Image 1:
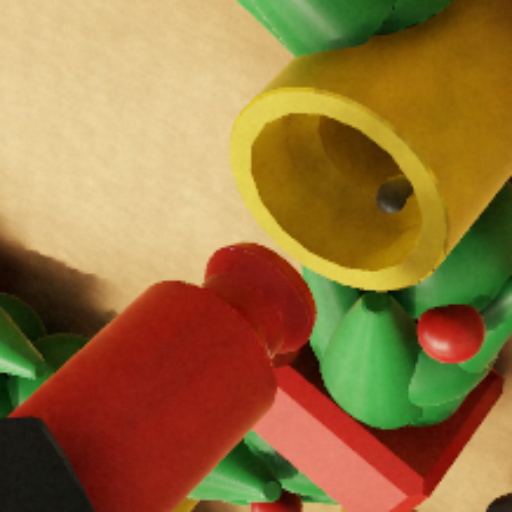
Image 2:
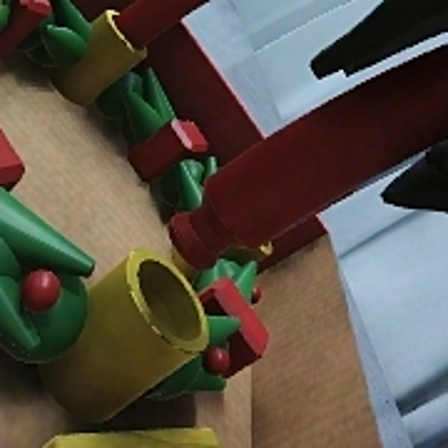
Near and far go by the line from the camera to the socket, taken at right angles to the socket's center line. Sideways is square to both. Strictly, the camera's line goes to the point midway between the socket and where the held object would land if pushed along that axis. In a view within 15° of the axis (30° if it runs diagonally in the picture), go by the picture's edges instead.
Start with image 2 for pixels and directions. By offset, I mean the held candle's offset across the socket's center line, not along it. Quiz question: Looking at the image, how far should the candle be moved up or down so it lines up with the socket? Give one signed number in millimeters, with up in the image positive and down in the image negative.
-6.3 mm
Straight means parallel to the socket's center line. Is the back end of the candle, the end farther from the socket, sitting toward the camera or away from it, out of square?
Away from it
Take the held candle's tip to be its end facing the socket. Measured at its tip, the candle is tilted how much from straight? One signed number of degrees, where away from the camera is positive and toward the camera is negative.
-3°
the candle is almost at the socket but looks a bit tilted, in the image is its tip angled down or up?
its tip is angled down.
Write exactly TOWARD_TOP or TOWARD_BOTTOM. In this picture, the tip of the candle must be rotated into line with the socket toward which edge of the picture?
TOWARD_TOP
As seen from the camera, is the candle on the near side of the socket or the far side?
near
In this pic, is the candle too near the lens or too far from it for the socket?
Too near
